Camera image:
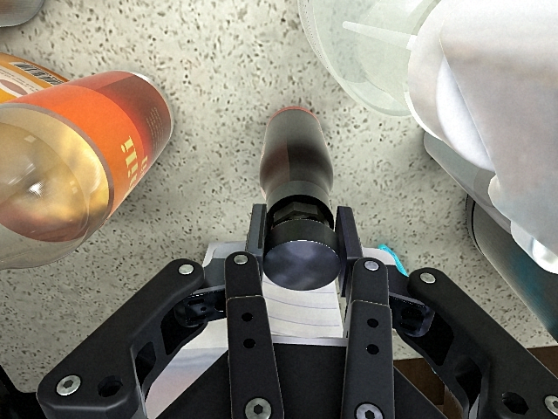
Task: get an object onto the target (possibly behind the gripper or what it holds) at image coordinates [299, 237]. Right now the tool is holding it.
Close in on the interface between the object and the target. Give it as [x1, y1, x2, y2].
[240, 180, 360, 300]
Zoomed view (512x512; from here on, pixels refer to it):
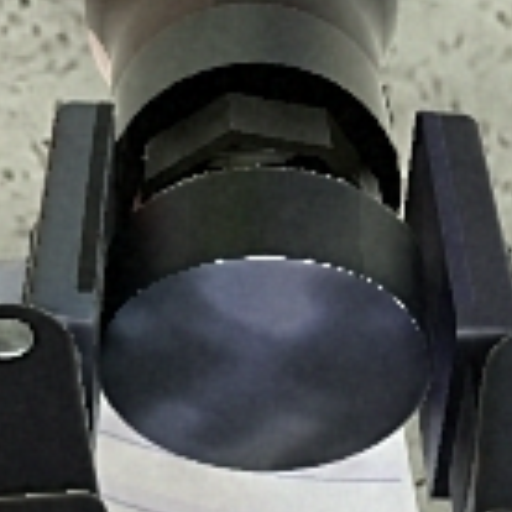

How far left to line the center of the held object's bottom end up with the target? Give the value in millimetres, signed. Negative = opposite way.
0.5

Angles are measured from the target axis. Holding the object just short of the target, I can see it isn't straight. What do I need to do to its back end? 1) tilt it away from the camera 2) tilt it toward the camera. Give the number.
2

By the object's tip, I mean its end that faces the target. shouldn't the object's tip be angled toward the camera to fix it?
no

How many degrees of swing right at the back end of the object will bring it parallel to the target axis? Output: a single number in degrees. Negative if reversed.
3

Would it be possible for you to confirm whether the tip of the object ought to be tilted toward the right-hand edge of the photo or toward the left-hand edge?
It ought to be tilted toward the left-hand edge.
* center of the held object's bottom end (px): (263, 278)
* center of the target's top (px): (255, 244)
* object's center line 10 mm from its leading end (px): (263, 355)
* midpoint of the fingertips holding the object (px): (260, 178)
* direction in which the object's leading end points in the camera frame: [0.04, -0.67, 0.74]
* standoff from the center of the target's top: 6.5 mm
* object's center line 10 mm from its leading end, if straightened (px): (266, 334)
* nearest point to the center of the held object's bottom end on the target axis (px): (257, 278)
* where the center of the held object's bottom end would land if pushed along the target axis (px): (260, 244)
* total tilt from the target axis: 15°
